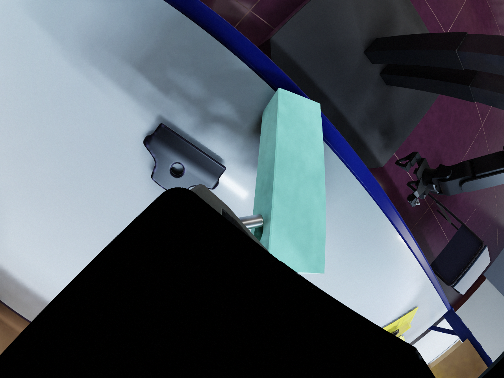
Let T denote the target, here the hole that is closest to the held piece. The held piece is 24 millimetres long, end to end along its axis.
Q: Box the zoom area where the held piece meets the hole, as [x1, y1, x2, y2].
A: [200, 170, 300, 270]
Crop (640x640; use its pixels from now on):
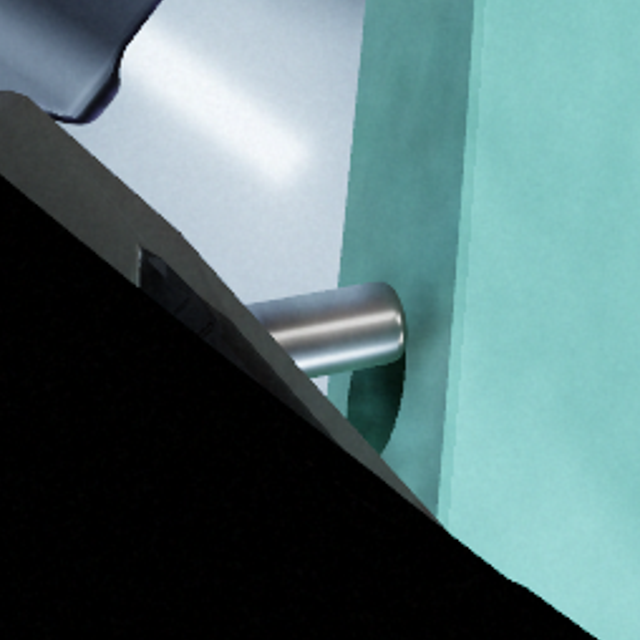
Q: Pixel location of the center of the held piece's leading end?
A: x=395, y=319
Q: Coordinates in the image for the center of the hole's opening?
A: x=374, y=388
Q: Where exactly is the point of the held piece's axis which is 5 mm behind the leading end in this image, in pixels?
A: x=315, y=334
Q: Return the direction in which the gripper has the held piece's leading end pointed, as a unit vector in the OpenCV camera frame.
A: [0.93, -0.13, 0.34]
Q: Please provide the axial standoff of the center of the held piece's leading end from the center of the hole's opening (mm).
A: 1.2 mm
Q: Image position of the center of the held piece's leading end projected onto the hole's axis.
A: x=355, y=385
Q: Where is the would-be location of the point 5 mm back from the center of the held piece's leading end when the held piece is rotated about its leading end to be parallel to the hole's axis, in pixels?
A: x=315, y=305
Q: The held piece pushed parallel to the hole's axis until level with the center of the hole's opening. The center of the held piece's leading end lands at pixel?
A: x=414, y=323
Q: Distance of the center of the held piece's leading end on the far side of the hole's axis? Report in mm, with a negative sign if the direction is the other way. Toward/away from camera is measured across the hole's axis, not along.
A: -4.9
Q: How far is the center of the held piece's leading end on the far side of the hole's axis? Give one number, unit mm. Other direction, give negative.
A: -4.9
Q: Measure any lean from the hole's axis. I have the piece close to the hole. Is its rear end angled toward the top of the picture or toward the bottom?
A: Bottom
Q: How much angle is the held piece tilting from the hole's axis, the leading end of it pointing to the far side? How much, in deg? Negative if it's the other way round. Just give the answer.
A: 2
